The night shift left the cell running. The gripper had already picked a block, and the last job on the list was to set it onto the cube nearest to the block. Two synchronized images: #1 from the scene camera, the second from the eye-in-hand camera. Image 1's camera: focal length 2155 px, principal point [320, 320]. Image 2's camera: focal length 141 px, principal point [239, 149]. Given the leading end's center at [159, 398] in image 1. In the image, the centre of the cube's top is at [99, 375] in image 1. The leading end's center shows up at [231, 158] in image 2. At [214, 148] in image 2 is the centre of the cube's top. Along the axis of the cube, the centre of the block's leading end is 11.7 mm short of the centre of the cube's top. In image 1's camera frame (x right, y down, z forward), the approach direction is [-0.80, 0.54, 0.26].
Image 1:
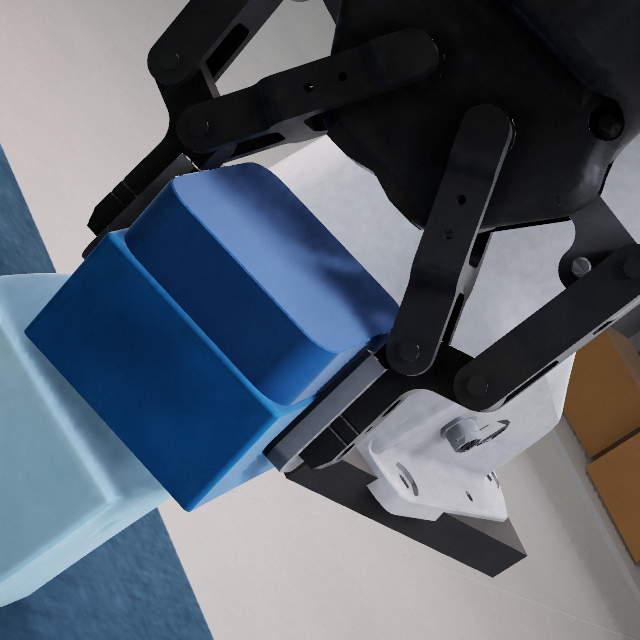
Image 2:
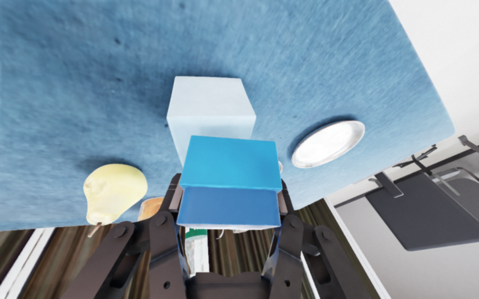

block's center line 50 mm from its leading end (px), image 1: [279, 267]
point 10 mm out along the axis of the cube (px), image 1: [129, 354]
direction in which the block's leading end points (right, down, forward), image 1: [-0.63, 0.68, 0.37]
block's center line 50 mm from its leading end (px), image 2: [228, 219]
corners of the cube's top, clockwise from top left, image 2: [165, 119], [256, 117], [243, 165], [183, 171]
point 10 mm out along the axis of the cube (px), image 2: [215, 156]
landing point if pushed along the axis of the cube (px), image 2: [229, 148]
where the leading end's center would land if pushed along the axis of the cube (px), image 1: [125, 422]

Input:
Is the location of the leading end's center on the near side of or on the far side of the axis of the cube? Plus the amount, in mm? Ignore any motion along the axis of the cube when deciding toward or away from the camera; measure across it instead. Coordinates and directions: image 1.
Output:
near side, 4.5 mm

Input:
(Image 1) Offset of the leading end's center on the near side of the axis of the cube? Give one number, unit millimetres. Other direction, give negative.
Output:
4.5

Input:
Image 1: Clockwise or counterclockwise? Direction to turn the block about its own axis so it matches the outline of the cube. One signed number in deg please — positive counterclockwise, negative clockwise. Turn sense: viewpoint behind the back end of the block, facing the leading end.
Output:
-1.6

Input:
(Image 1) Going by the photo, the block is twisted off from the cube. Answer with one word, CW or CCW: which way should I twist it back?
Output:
CW

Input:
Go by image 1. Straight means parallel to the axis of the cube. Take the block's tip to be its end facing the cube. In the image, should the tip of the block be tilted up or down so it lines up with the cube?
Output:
up

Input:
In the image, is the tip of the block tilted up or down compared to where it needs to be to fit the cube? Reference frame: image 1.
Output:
down

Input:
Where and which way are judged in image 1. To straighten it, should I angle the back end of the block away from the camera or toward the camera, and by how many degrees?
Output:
Away from the camera, 6.8 degrees

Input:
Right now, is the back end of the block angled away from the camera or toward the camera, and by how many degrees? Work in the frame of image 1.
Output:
Toward the camera, 6.8 degrees

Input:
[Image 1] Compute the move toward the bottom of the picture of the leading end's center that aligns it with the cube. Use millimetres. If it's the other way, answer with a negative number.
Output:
-14.0

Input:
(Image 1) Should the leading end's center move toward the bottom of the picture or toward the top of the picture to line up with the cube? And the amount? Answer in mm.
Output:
up, 14.0 mm

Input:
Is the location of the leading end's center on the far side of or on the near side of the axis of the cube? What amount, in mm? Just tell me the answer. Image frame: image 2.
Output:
far side, 4.1 mm

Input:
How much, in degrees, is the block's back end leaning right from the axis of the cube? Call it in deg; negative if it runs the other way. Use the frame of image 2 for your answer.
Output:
-11.7
